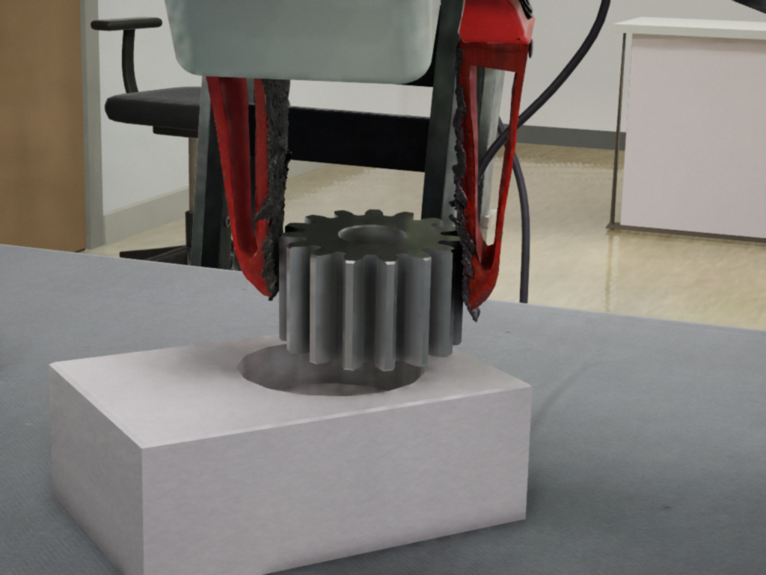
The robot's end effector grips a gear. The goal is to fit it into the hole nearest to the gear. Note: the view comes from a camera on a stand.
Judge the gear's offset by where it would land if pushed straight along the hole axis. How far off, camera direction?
1 mm too close to the camera.
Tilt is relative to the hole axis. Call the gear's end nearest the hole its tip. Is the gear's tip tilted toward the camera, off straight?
No.
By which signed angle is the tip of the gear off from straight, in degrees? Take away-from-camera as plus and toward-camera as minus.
+5°
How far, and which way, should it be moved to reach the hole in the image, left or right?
9 mm left
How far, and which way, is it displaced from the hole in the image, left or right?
9 mm right
